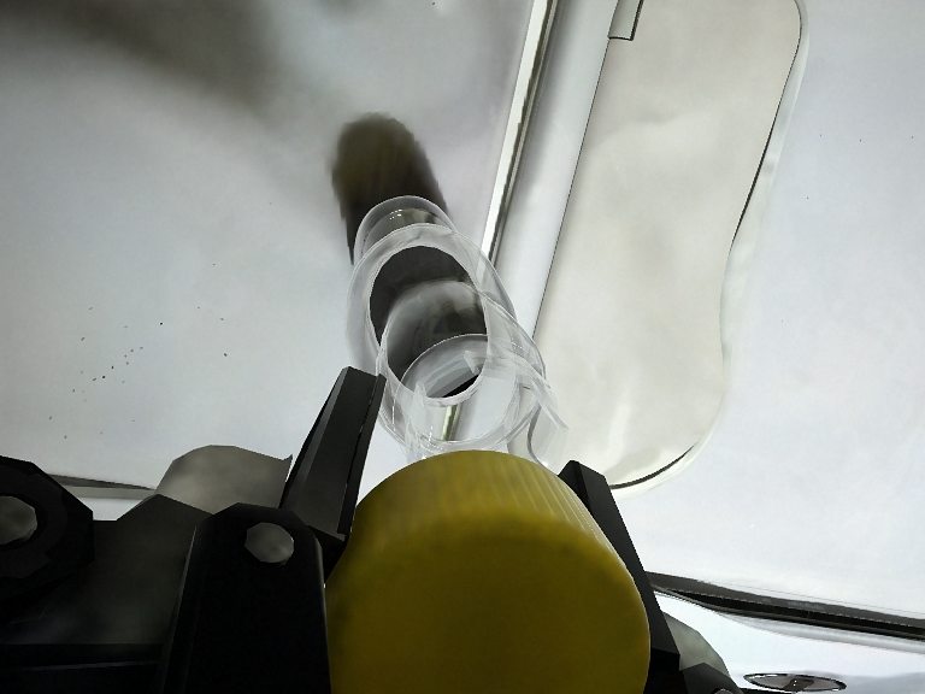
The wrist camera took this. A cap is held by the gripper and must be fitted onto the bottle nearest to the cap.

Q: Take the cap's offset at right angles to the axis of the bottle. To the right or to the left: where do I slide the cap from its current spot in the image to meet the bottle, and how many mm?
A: To the right, 9.3 mm
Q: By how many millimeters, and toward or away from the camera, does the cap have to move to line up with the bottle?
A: 3.0 mm toward the camera.
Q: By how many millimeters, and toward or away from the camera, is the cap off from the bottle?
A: 3.0 mm away from the camera.
